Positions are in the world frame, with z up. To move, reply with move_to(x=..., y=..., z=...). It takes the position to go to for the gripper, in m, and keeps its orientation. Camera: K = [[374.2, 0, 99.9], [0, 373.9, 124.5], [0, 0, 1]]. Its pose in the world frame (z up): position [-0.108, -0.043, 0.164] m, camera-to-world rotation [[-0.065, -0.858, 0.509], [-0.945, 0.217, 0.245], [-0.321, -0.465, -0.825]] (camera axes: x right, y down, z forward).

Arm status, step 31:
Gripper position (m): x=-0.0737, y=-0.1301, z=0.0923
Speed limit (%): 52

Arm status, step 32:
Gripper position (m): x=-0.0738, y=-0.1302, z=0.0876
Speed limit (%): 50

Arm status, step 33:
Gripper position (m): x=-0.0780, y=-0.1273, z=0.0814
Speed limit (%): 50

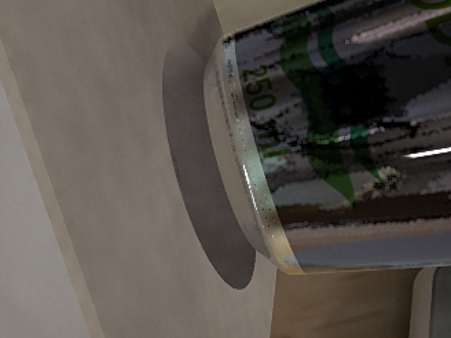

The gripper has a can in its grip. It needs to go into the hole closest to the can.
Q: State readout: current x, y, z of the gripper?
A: x=-0.0780, y=-0.1273, z=0.0814
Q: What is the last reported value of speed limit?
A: 50%
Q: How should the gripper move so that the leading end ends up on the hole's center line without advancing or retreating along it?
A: move_to(x=-0.0796, y=-0.1260, z=0.0854)
